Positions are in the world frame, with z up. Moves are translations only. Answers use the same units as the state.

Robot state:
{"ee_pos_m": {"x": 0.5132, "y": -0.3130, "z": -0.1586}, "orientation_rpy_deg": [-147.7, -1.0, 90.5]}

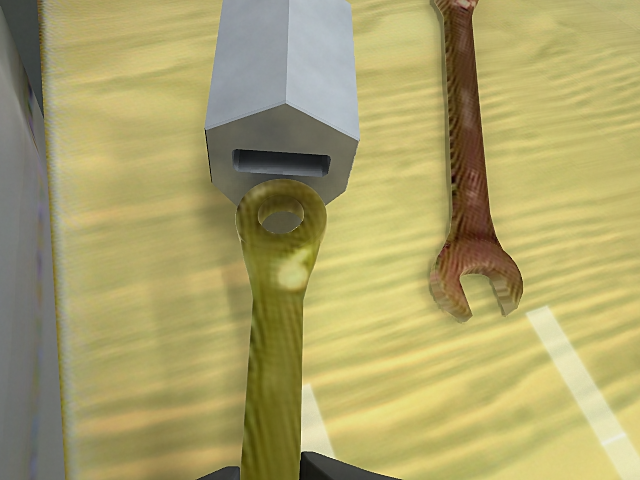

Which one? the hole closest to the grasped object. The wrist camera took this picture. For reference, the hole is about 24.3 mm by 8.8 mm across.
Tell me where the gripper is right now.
{"x": 0.5132, "y": -0.3130, "z": -0.1586}
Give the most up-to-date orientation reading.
[-147.7, -1.0, 90.5]
